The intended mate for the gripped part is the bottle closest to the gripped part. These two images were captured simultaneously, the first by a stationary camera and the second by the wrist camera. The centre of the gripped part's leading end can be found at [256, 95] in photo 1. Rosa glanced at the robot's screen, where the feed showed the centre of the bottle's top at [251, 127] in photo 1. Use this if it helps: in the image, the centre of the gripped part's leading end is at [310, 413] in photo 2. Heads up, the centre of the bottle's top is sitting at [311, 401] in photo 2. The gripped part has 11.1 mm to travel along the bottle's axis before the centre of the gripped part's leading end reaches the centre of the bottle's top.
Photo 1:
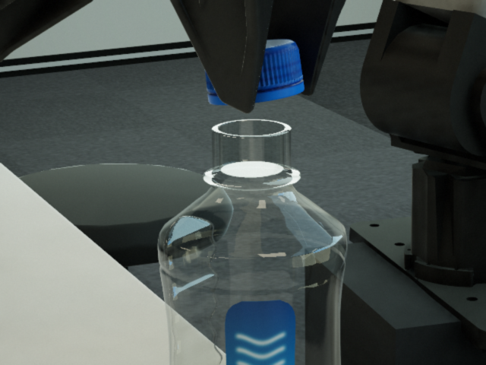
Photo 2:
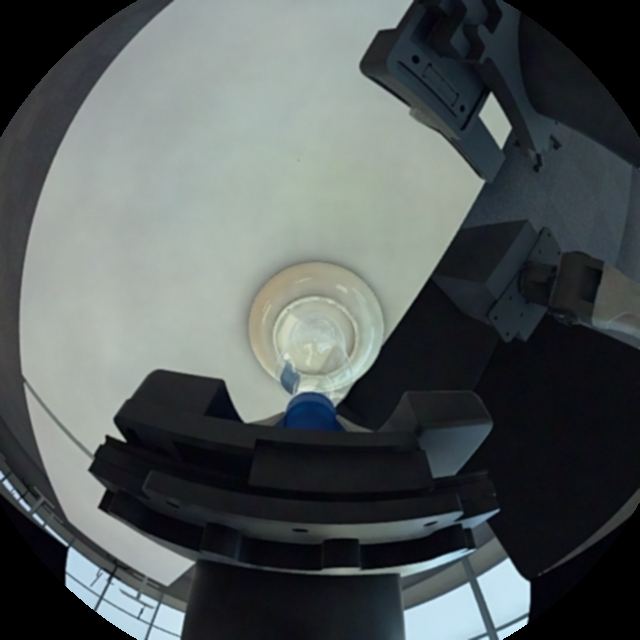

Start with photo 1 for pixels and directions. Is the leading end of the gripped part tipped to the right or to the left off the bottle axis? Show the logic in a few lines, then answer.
Leading end at [256, 95]
10 mm back along its center line: [252, 66]
If it were straight, that would be at [256, 66]
The difference has a component of 3.7 px to the left
At about 3.03 px/mm, that's 3.7 / 3.03 = 1.2 mm
Its tail end leans asin(1.2 / 10) = 7° that way, so its leading end points to the right
=> Right

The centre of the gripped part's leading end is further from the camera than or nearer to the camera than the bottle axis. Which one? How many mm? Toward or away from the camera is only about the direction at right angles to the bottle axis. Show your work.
Photo 1: leading end at [256, 95], bottle at [251, 127]
Photo 2: leading end at [310, 413], bottle at [311, 401]
Let g be the gap along the axis, d the offset away from photo 1's camera, and s the offset to the right in photo 1
s ≈ 1.8 mm
In photo 1 it looks 10.5 mm out along the axis: 0.97 g + 0.23 d = 10.5
In photo 2 it looks 0.1 mm across the axis (right is positive): 0.79 d + 0.61 s = 0.1
Solving: g = 11.1 mm, d = -1.3 mm
=> Nearer, 1.3 mm

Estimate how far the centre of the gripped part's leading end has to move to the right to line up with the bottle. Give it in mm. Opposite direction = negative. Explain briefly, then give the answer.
Leading end at [256, 95], bottle at [251, 127]
Gap along the axis ≈ 11.1 mm
Pushed straight on, it lands at [256, 128]
Its miss has a component of 5.5 px to the right
Scale that way ≈ 3.0 px/mm
Offset = 5.5 / 3.0 = 1.8 mm
=> -1.8
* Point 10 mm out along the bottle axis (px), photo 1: [251, 98]
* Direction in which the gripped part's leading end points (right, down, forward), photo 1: [0.13, 0.97, 0.19]
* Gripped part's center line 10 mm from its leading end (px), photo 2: [310, 421]
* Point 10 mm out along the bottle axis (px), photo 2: [310, 410]
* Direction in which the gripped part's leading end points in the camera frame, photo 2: [0.01, -0.10, 1.00]
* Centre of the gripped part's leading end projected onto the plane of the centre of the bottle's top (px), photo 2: [311, 404]
